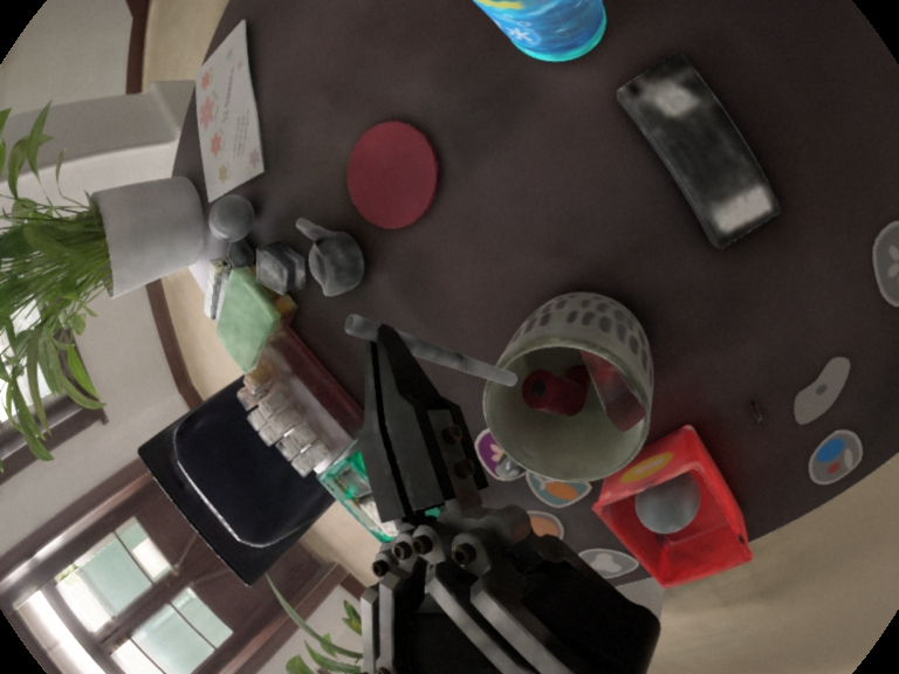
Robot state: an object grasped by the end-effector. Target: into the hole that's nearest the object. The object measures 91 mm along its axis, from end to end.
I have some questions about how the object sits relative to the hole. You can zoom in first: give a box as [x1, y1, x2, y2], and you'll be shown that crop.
[460, 310, 610, 460]
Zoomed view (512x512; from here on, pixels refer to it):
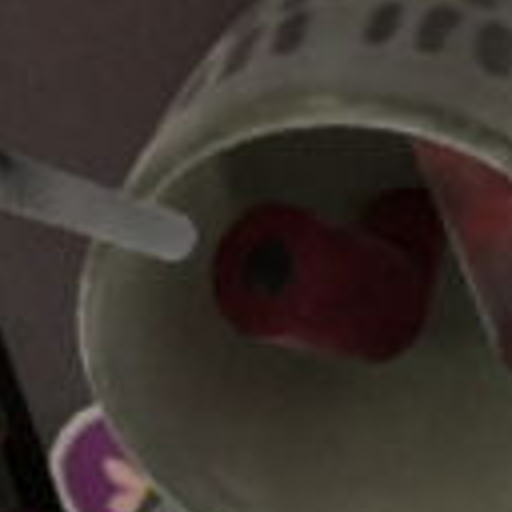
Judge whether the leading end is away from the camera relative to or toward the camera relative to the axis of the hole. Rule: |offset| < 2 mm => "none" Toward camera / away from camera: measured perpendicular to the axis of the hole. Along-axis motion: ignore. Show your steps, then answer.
Leading end at (179, 239), hole at (267, 268)
Gap along the axis ≈ 40.2 mm
Pushed straight in, it lands at (313, 283)
Its miss has a component of 47.7 px toward the camera
Scale that way ≈ 4.98 px/mm
Offset = 47.7 / 4.98 = 9.6 mm
=> toward
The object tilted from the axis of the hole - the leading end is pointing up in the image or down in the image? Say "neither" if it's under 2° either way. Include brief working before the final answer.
Leading end at (179, 239)
30 mm back along its center line: (44, 193)
If it were straight, that would be at (42, 193)
The difference has a component of 1.1 px up in the image
At about 8.07 px/mm, that's 1.1 / 8.07 = 0.1 mm
Its rear end leans asin(0.1 / 30) = 0° that way
=> neither
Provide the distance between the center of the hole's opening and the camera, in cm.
21.5 cm
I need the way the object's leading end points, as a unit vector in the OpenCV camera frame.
[0.68, 0.28, 0.67]
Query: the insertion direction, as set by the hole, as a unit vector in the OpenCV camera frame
[0.69, 0.28, 0.67]
